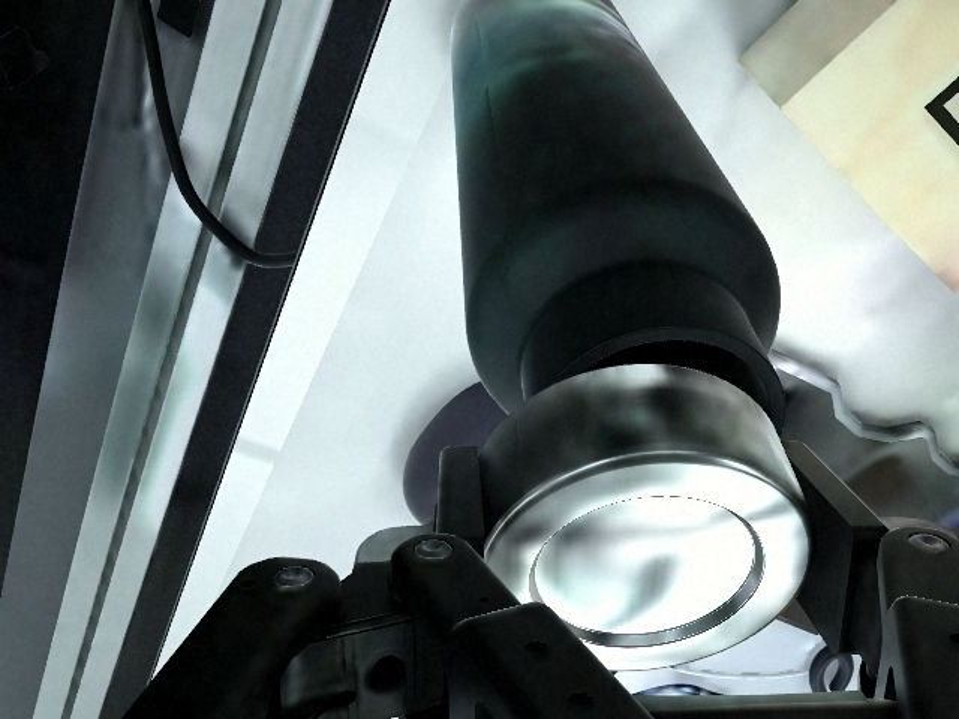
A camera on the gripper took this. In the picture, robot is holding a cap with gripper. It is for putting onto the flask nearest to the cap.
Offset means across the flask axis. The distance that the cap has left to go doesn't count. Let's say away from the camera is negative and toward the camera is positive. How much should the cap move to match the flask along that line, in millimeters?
+2.0 mm
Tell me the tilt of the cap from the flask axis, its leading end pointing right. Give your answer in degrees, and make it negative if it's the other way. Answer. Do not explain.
1.3
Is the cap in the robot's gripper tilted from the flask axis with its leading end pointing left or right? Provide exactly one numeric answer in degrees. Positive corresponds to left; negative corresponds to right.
-1.3
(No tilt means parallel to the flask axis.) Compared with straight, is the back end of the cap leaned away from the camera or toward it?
Away from the camera
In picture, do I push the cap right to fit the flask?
Yes
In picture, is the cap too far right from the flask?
No
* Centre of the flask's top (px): [657, 433]
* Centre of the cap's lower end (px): [624, 482]
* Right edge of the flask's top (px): [787, 399]
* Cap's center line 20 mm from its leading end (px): [644, 568]
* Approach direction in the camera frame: [-0.04, -0.58, 0.81]
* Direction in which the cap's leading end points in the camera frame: [-0.03, -0.61, 0.79]
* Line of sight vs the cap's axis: 46.9°
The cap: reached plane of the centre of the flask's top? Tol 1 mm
No
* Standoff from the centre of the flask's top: 8.3 mm
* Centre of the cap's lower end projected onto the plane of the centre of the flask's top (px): [617, 452]
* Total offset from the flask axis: 8.6 mm
